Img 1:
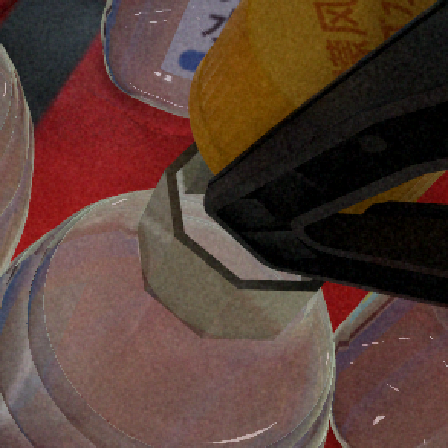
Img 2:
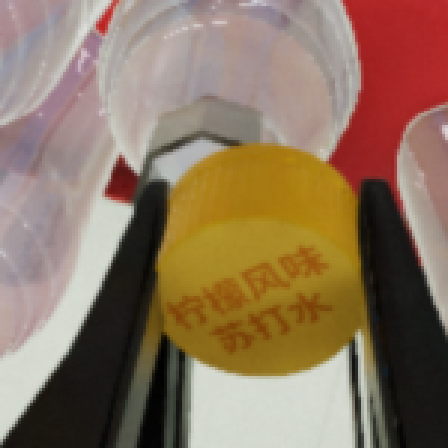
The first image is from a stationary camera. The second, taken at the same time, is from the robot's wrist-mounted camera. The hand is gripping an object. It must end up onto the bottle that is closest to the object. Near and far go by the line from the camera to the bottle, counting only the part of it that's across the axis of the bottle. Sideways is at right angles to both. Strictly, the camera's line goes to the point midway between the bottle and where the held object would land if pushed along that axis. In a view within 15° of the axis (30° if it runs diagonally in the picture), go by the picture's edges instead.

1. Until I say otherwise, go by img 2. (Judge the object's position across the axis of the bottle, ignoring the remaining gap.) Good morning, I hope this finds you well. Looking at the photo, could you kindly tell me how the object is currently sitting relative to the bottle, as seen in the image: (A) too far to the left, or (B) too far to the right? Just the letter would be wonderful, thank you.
B

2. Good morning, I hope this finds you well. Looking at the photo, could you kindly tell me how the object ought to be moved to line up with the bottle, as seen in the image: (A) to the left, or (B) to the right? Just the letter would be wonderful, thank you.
A

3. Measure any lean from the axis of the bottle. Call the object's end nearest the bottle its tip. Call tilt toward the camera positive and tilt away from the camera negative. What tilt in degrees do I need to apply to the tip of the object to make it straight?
-3°

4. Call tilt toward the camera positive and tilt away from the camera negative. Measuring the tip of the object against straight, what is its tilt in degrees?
+3°
